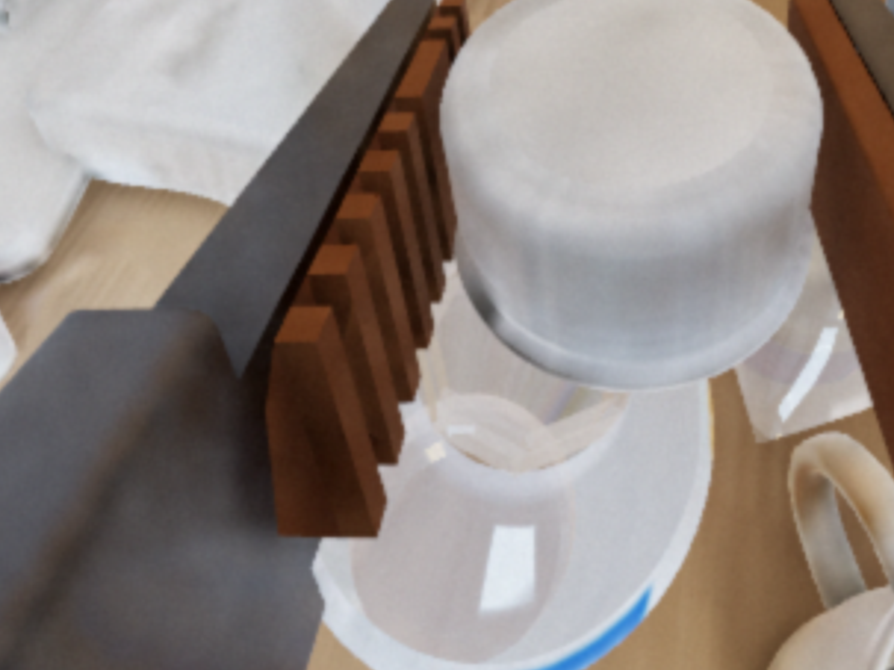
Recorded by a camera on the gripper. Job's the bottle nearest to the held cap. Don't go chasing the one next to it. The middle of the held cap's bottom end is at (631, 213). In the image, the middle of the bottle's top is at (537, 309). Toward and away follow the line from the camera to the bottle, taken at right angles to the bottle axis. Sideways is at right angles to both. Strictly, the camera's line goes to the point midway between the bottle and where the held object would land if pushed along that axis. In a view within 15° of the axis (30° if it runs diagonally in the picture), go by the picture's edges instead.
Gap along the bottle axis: 18.0 mm
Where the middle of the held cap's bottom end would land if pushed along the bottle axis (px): (595, 288)
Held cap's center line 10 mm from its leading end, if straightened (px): (658, 156)

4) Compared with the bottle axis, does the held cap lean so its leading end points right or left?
Right

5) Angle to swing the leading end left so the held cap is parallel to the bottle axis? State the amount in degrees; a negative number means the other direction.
15.1

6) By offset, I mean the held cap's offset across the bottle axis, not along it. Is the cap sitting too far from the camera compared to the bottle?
Yes

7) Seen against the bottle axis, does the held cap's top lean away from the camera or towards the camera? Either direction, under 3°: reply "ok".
Away

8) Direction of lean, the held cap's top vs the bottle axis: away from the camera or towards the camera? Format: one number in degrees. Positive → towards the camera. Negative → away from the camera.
-5.4
